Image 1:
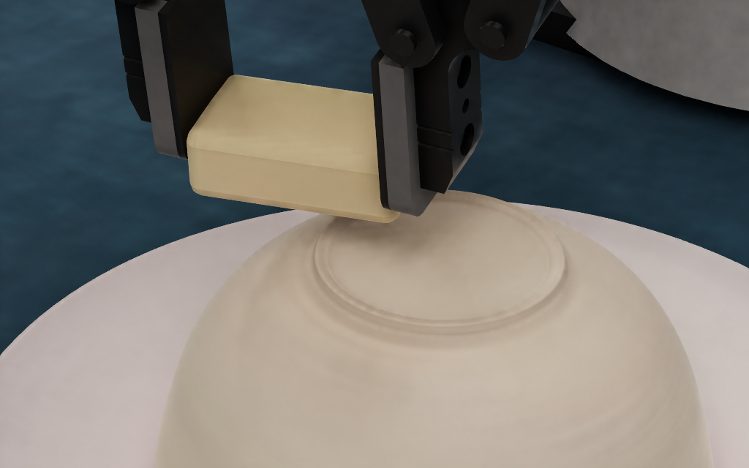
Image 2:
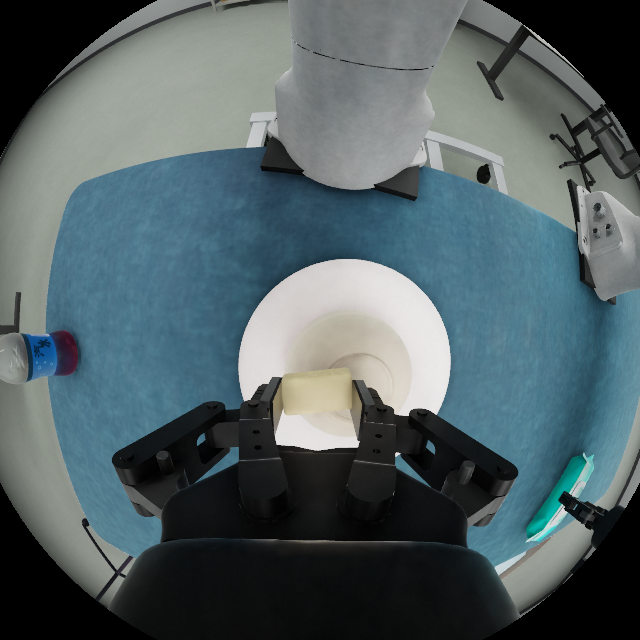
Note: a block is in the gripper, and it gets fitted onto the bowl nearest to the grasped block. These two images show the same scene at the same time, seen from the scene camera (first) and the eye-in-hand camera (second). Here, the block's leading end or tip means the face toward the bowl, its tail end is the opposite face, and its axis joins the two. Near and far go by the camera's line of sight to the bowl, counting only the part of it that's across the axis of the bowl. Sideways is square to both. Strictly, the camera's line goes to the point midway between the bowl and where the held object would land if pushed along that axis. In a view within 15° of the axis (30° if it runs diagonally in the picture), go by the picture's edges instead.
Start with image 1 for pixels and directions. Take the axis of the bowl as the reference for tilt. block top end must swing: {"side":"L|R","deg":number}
{"side":"R","deg":2.3}
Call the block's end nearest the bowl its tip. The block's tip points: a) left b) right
b
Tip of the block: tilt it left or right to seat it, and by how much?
Left by 2.3°
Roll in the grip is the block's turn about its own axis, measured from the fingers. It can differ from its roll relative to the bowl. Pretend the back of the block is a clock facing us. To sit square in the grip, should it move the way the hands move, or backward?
It should move the way the hands move, 8.5°.
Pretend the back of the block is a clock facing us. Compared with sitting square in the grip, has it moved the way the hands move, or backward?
It has moved backward, 8.5°.
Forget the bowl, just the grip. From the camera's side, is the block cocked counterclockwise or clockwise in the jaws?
counterclockwise
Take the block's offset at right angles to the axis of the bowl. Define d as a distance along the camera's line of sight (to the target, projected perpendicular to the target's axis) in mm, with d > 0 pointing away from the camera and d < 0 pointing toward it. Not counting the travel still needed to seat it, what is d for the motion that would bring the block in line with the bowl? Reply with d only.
-14.6
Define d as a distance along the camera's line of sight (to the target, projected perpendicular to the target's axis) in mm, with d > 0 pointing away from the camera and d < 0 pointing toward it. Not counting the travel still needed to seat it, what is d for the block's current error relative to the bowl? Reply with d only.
14.6
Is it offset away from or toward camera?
Away
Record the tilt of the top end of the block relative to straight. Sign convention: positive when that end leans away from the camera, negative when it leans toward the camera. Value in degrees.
-3.7°
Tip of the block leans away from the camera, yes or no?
Yes
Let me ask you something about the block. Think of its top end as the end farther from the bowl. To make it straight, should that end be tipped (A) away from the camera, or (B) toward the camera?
A
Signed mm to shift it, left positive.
-25.2 mm
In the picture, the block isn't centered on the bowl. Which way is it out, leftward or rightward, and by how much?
Leftward, 25.2 mm
